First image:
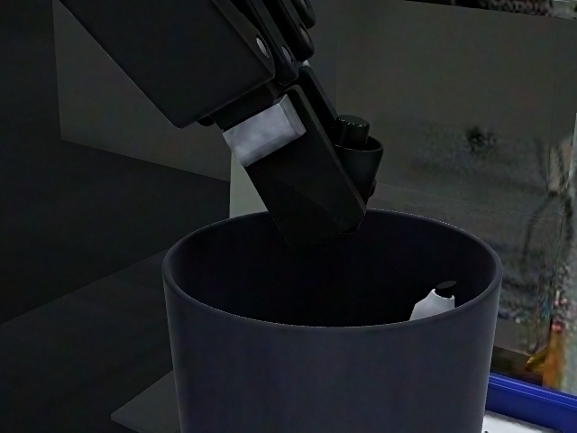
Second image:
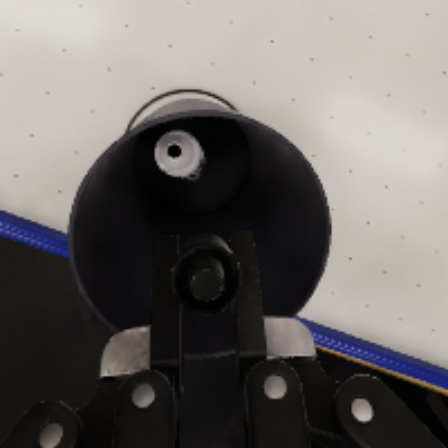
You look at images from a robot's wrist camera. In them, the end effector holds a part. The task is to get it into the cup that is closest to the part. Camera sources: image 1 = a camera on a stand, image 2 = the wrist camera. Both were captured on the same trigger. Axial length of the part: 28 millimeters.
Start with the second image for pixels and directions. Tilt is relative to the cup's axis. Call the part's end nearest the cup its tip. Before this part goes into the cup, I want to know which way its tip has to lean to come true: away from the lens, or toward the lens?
Toward the lens
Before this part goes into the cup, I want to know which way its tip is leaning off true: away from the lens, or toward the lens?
Away from the lens
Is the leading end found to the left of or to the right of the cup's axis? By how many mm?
left, 0.2 mm
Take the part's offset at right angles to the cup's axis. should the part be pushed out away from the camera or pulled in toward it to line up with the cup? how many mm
pulled in toward the camera, 0.8 mm
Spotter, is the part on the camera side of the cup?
No
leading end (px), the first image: [329, 221]
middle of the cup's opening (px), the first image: [331, 260]
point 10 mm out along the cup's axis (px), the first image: [332, 224]
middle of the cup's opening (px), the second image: [203, 241]
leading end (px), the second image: [204, 258]
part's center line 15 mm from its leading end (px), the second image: [205, 271]
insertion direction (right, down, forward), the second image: [-0.10, -0.19, 0.98]
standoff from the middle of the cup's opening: 10.7 mm
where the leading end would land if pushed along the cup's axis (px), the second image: [202, 243]
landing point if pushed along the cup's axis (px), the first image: [328, 260]
